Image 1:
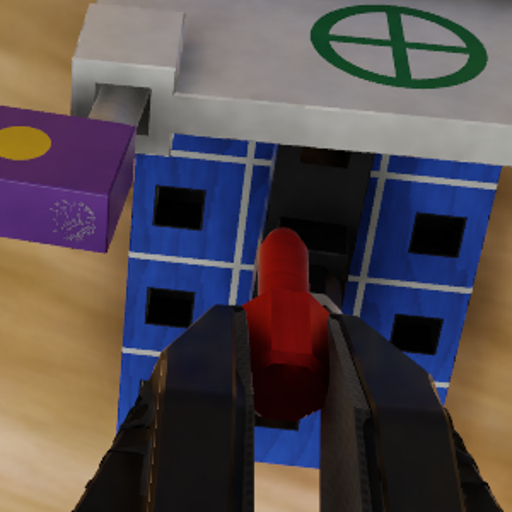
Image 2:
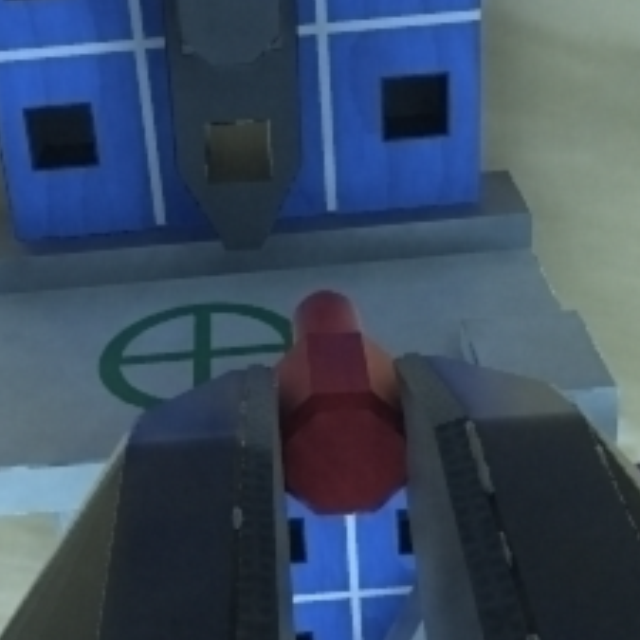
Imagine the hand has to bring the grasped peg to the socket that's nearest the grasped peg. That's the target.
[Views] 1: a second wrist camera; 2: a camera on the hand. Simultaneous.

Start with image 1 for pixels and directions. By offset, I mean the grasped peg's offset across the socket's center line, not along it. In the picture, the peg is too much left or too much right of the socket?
Too much left
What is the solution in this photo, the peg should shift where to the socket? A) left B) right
B
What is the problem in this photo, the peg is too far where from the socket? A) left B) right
A
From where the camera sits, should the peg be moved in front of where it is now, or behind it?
behind
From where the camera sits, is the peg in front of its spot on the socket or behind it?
in front
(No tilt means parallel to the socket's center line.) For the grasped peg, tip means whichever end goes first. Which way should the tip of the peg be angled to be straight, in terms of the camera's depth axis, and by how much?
Away from the camera, 4°
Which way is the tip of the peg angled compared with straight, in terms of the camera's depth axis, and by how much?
Toward the camera, 4°
